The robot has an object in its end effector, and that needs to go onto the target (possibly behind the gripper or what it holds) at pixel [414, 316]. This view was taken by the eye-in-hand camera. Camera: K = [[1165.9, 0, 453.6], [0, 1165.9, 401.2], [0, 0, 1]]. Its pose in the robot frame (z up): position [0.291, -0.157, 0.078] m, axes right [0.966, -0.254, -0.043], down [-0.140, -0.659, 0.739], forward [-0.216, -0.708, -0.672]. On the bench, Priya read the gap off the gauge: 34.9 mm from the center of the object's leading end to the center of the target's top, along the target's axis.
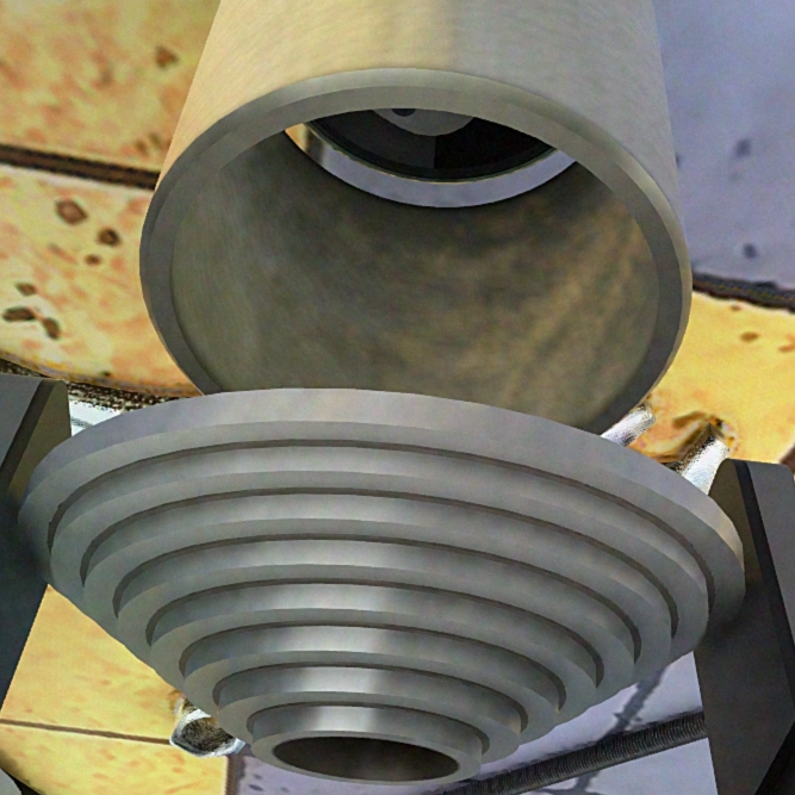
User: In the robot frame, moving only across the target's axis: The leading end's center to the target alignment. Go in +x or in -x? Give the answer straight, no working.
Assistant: +x
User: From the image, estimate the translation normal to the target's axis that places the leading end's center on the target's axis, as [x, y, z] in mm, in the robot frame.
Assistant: [1.7, 3.1, 0.0]
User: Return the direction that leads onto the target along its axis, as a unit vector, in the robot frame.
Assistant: [0.00, 0.00, -1.00]
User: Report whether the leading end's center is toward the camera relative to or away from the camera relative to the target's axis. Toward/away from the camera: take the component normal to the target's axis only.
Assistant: Away
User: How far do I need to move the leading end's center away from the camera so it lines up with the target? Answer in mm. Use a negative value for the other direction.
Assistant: -3.5
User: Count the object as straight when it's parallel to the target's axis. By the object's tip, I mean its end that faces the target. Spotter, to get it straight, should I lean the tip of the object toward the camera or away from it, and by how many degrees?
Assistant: Away from the camera, 12°
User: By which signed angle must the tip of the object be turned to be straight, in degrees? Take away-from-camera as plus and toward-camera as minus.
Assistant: +12°
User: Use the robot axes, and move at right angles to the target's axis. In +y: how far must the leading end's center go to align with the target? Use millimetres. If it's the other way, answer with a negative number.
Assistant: 3.1
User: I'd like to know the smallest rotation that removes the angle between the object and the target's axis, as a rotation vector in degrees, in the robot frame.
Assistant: [-12, 4, 0]
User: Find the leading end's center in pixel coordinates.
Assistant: (385, 562)
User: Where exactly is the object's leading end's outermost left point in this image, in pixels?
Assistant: (34, 529)
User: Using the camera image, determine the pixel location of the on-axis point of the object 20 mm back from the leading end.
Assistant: (367, 750)
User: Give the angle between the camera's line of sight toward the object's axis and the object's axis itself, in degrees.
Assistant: 68 degrees
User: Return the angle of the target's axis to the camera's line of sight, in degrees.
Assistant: 44 degrees
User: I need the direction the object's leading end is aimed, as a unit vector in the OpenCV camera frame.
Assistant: [0.06, -0.87, 0.50]
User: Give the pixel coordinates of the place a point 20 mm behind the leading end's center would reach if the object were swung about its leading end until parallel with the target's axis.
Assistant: (368, 734)
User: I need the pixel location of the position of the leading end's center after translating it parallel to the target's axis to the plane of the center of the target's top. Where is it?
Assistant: (408, 335)
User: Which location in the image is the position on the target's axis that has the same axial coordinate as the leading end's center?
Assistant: (392, 544)
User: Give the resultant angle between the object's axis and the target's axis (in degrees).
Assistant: 12 degrees
